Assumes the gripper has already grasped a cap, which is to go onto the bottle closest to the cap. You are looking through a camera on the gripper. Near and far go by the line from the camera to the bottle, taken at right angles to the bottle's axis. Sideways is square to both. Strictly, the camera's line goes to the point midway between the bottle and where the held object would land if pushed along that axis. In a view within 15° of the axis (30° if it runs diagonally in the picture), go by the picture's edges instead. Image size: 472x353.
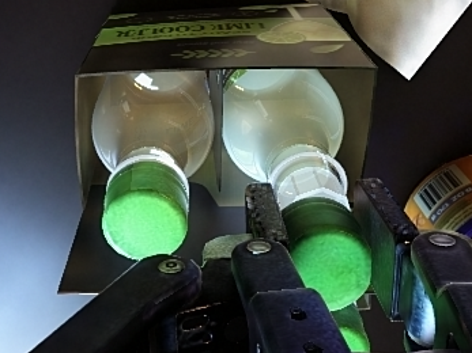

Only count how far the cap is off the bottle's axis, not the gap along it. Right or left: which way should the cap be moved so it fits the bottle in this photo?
right
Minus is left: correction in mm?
3.4 mm
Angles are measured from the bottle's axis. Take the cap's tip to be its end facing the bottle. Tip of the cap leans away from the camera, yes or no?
Yes
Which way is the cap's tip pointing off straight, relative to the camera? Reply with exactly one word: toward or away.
away
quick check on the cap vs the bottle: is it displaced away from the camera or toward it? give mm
toward the camera, 2.6 mm
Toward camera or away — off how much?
2.6 mm toward the camera.
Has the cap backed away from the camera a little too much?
No
